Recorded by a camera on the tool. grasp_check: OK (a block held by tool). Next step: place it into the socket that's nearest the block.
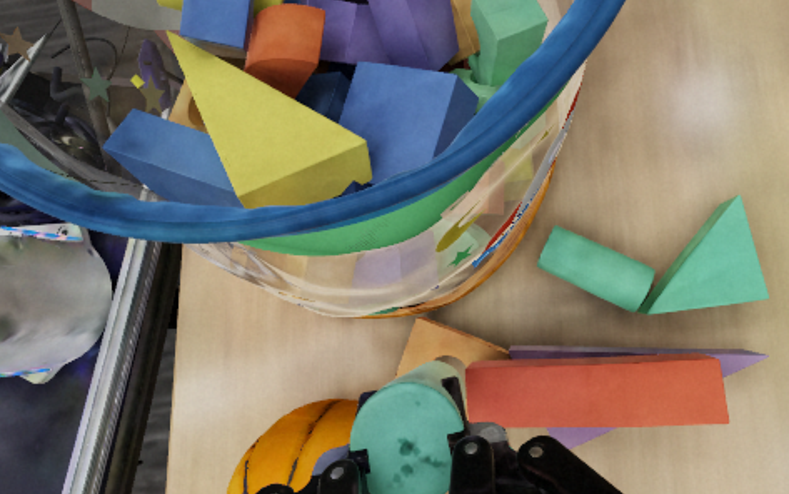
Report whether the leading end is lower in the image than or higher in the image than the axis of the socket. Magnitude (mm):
4.3 mm higher
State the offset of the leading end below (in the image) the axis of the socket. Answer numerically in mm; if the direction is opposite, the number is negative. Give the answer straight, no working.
-4.3
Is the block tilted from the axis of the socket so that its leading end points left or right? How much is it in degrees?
7° left
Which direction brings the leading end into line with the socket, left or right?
Left
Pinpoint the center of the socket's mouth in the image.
[446, 382]
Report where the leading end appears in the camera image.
[435, 391]
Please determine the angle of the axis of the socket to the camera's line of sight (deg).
13
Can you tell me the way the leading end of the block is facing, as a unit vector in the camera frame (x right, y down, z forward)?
[0.08, 0.25, 0.96]
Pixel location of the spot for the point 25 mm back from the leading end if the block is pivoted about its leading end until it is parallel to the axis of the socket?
[427, 399]
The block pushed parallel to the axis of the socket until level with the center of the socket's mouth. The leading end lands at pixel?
[451, 376]
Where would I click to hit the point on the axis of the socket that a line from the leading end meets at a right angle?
[430, 398]
